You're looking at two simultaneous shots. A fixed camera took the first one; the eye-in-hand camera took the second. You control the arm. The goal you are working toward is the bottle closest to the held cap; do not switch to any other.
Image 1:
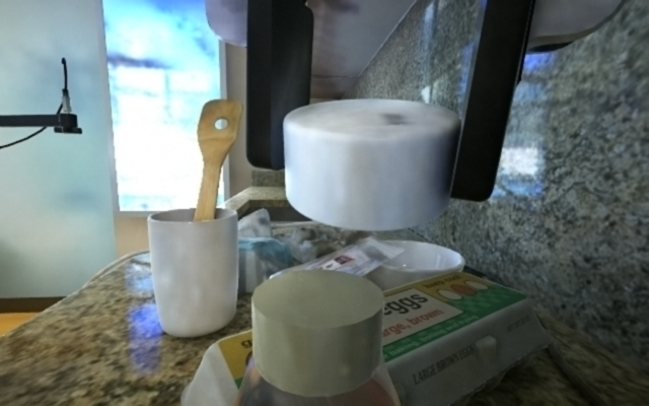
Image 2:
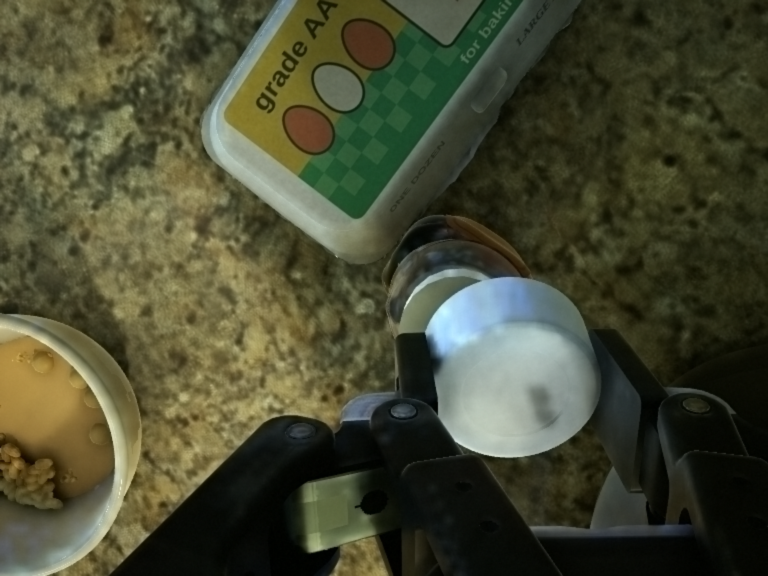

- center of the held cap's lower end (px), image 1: (366, 187)
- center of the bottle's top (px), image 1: (318, 292)
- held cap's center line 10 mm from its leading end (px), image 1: (367, 150)
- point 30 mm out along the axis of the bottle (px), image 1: (319, 182)
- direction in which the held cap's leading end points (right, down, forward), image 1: [0.03, 0.88, 0.47]
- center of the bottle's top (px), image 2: (457, 335)
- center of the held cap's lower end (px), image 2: (503, 348)
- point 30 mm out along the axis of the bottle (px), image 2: (457, 363)
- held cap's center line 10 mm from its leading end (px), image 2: (509, 371)
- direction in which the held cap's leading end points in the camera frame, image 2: [0.01, -0.48, 0.88]
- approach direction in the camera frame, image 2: [0.11, -0.16, 0.98]
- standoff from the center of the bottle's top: 29 mm
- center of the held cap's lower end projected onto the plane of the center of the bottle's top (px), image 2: (497, 323)
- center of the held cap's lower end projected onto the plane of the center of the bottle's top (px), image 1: (362, 293)

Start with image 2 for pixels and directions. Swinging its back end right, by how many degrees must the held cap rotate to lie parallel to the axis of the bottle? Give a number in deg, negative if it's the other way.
-4.9

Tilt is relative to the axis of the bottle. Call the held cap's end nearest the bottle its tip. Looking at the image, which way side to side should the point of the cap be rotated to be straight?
Right

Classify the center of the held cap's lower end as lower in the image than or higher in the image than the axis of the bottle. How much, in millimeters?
higher, 4 mm

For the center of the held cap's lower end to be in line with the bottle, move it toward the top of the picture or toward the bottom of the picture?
down

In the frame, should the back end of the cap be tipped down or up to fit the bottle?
up

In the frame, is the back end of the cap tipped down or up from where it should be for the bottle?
down
